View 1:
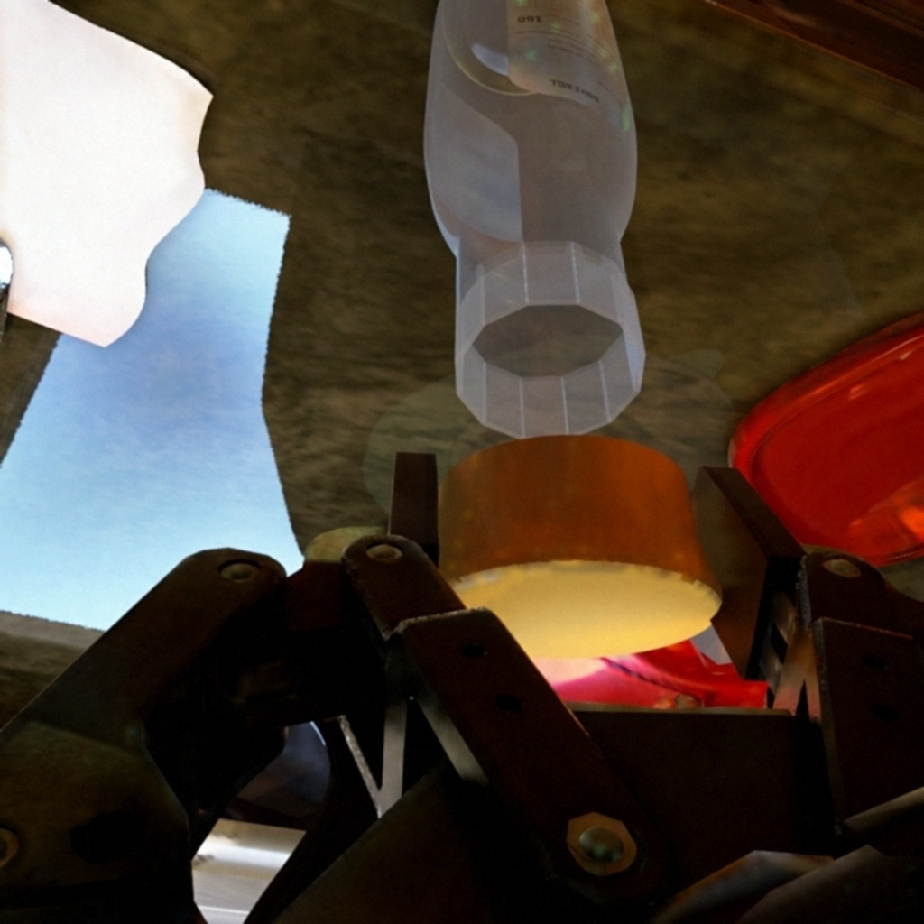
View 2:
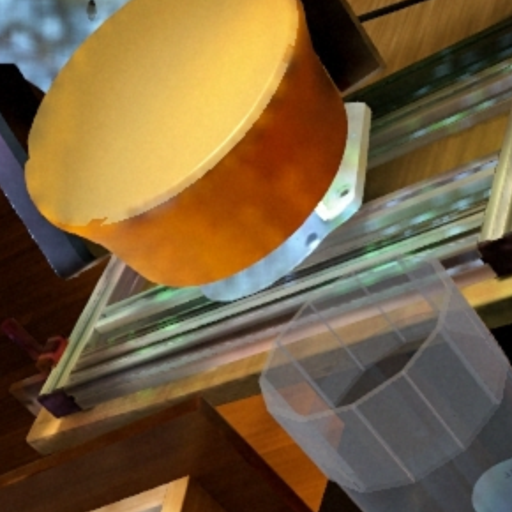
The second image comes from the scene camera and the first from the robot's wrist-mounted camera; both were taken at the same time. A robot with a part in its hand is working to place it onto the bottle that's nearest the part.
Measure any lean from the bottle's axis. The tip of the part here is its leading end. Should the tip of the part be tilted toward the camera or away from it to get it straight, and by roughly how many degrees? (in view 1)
Away from the camera, 15.0°
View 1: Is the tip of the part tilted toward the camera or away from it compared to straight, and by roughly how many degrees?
Toward the camera, 15.0°
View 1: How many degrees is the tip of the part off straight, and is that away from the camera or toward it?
15.0°, toward the camera
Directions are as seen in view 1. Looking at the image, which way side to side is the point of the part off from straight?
Right
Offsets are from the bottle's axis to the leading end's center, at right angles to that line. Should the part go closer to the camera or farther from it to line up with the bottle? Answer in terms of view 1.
Farther
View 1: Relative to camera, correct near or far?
Far
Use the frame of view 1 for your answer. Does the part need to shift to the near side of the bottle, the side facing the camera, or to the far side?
far
